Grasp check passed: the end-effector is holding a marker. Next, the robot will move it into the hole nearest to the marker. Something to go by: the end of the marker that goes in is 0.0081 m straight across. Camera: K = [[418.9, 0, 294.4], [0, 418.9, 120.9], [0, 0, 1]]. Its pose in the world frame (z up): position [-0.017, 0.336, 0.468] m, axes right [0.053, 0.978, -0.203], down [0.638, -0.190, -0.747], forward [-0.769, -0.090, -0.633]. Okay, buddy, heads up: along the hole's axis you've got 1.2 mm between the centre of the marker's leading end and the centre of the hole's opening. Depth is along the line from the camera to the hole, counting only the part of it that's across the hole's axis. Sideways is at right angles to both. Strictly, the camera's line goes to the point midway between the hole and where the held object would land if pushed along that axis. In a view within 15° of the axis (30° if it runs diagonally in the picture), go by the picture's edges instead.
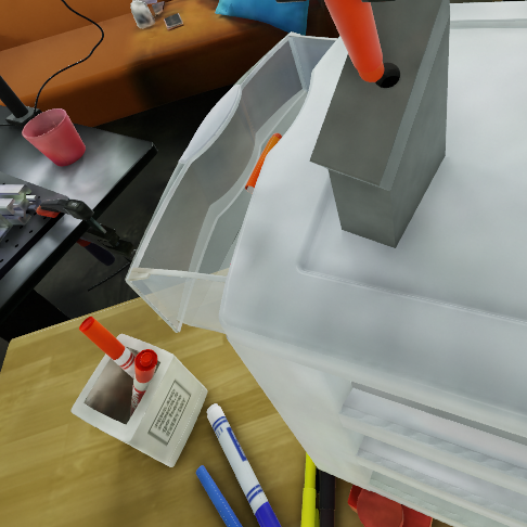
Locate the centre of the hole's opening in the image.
x=386, y=75
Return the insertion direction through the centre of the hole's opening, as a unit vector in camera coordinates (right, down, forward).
[0.36, 0.23, 0.90]
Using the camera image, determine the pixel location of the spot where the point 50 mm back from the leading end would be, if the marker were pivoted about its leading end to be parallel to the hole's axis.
x=334, y=13
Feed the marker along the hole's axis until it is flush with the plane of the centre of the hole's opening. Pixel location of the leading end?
x=375, y=81
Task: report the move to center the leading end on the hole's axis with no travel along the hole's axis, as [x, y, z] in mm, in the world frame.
[-0.3, 4.0, 1.3]
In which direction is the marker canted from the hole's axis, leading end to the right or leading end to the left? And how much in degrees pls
left, 4°
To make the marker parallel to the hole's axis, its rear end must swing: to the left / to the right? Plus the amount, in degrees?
left, 4°
